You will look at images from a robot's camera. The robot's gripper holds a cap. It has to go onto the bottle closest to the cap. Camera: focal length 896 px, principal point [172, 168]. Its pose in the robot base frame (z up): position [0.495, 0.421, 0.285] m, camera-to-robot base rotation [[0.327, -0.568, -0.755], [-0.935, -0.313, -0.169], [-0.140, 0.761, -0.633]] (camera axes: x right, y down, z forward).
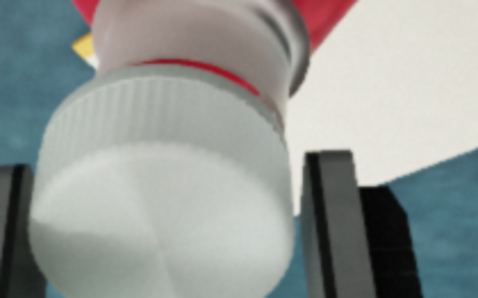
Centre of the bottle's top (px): [184, 129]
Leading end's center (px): [165, 165]
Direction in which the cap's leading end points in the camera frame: [0.02, -0.66, 0.75]
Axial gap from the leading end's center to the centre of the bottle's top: 8.9 mm
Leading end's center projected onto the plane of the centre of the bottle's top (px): [173, 125]
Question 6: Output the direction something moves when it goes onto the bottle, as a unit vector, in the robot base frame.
[0.00, 0.00, -1.00]
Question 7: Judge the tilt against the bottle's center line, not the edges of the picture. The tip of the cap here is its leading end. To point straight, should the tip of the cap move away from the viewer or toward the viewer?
toward
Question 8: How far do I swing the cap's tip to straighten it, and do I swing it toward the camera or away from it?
10°, toward the camera
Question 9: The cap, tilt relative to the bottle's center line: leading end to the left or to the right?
Left
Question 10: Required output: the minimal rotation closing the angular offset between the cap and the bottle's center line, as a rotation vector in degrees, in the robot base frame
[-4, -11, 0]
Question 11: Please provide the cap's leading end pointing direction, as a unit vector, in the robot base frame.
[-0.18, 0.06, -0.98]
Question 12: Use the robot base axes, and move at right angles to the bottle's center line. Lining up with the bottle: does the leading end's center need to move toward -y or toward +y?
-y
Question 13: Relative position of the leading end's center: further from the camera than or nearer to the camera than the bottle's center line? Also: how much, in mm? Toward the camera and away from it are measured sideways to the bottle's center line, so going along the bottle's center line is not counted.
0.3 mm nearer
